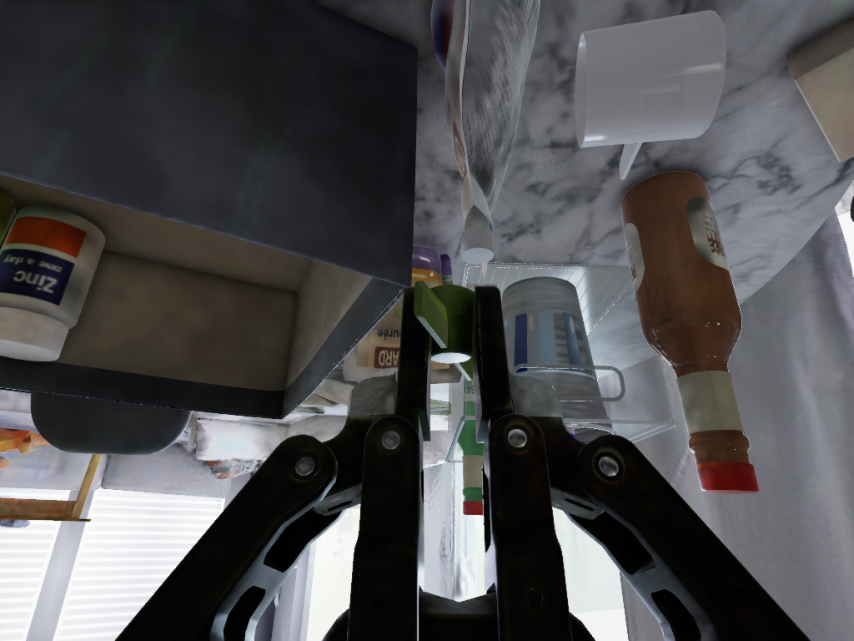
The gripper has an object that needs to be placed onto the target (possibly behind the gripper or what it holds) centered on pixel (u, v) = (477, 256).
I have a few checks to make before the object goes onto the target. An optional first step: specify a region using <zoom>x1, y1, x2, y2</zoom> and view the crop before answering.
<zoom>340, 230, 520, 410</zoom>
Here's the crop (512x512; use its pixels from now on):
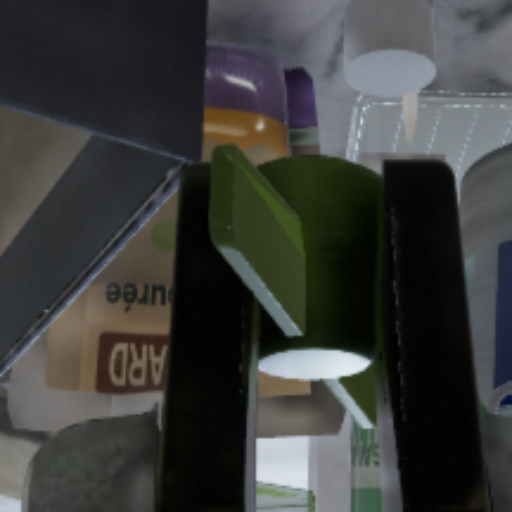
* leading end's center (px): (308, 179)
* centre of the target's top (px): (390, 74)
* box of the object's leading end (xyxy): [228, 145, 388, 211]
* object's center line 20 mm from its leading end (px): (309, 360)
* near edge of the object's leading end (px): (305, 144)
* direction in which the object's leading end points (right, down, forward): [0.01, -0.93, 0.36]
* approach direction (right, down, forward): [0.03, -0.92, 0.39]
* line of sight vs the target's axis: 59°
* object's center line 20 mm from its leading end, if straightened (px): (306, 358)
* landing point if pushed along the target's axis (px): (308, 91)

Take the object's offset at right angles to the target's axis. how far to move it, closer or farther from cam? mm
closer, 3.5 mm

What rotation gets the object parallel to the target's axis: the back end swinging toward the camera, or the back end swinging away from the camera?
toward
